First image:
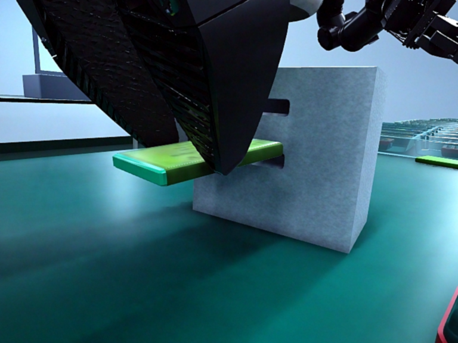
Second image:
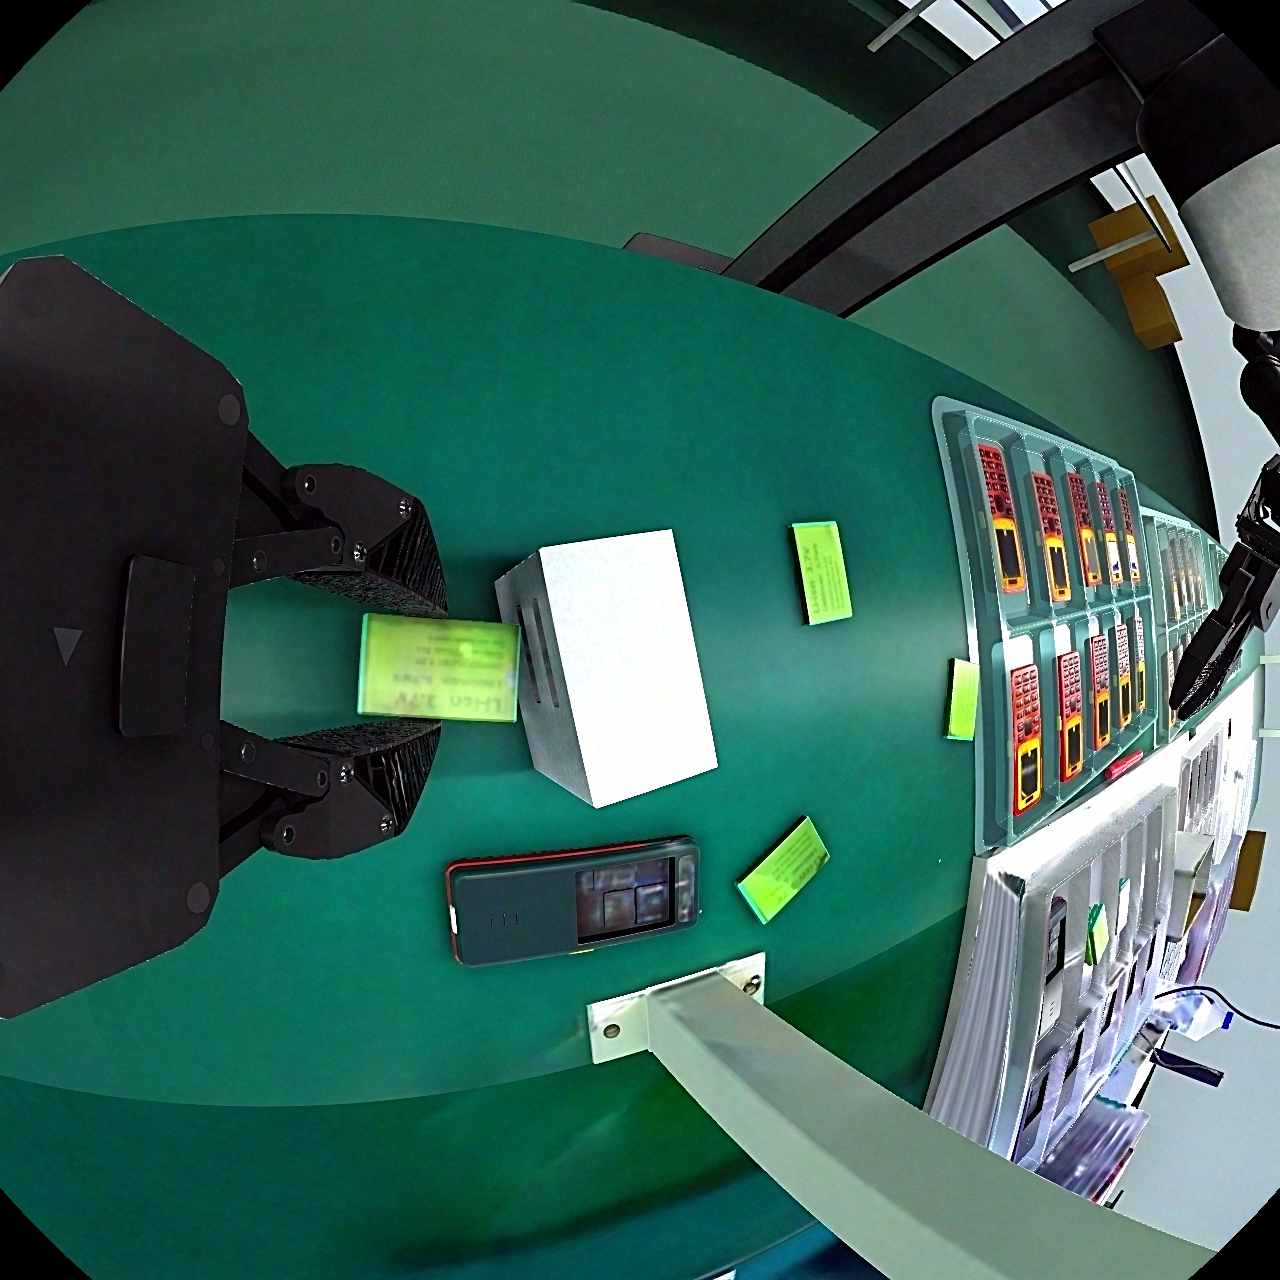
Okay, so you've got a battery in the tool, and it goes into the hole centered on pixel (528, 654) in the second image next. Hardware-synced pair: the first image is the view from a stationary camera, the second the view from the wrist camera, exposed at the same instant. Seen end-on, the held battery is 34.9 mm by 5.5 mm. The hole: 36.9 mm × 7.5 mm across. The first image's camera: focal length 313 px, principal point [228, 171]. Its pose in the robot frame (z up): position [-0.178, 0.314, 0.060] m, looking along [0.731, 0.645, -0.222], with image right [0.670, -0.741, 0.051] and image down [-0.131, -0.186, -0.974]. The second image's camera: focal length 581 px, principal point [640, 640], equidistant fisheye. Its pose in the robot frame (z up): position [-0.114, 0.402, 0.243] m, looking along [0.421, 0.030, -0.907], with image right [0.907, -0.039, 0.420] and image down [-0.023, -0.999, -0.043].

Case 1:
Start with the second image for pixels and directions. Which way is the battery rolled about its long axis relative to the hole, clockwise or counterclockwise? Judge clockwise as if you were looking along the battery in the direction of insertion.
counterclockwise
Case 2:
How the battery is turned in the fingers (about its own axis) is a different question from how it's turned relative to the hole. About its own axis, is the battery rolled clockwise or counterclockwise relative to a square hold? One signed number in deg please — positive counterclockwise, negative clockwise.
1
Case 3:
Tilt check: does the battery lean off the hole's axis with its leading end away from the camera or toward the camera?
toward
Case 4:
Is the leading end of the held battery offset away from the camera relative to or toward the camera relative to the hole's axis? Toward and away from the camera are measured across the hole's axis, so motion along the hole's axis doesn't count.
toward
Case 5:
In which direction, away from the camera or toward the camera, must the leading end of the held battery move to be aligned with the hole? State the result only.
away
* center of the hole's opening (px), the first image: [247, 156]
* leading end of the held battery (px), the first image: [252, 144]
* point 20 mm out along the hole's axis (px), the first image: [224, 161]
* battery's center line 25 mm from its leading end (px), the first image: [208, 153]
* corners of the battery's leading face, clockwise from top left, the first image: [226, 134], [284, 142], [284, 155], [226, 145]
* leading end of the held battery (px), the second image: [518, 673]
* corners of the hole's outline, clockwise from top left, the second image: [515, 606], [520, 604], [541, 703], [536, 702]
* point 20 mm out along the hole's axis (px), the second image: [475, 665]
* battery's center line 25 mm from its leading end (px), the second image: [447, 669]
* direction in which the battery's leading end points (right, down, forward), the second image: [0.94, 0.07, 0.33]
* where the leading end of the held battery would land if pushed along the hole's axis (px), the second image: [536, 669]
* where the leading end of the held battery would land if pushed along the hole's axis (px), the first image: [259, 142]
